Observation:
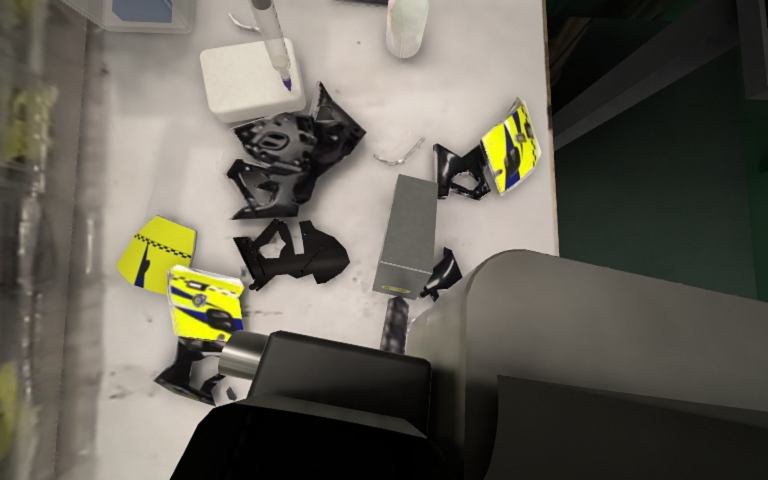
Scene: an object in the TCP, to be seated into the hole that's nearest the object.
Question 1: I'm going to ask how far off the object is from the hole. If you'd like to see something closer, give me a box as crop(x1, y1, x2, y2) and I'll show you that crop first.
crop(360, 260, 470, 370)
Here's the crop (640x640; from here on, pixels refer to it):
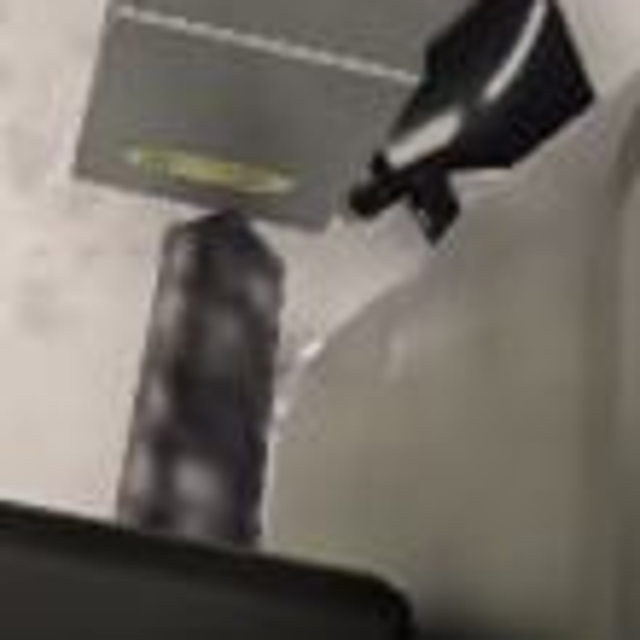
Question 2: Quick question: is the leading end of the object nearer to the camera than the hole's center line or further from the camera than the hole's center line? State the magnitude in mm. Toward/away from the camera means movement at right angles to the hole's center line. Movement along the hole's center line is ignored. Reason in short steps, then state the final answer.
Leading end at [226, 207], hole at [211, 170]
Gap along the axis ≈ 0.1 mm
Pushed straight in, it lands at [226, 206]
Its miss has a component of 32.8 px further from the camera
Scale that way ≈ 4.93 px/mm
Offset = 32.8 / 4.93 = 6.7 mm
Final answer: further, 6.7 mm
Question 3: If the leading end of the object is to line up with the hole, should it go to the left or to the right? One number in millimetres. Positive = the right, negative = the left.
-1.8
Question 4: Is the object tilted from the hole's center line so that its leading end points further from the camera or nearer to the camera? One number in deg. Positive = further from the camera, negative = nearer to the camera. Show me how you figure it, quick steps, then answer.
If it were straight, the object would be seen about 64° from end-on
It's seen about 69° from end-on
Its tail end leans 69 - 64 = 5° further from the camera, so its leading end points nearer to the camera
Final answer: -5
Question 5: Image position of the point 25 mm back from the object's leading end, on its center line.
[190, 486]
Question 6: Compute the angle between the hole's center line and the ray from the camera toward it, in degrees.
63°
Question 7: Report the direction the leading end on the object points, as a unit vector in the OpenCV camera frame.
[0.15, -0.83, 0.54]
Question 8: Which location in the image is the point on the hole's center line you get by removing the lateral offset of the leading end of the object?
[211, 171]
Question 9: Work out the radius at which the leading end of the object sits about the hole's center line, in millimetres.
6.9 mm
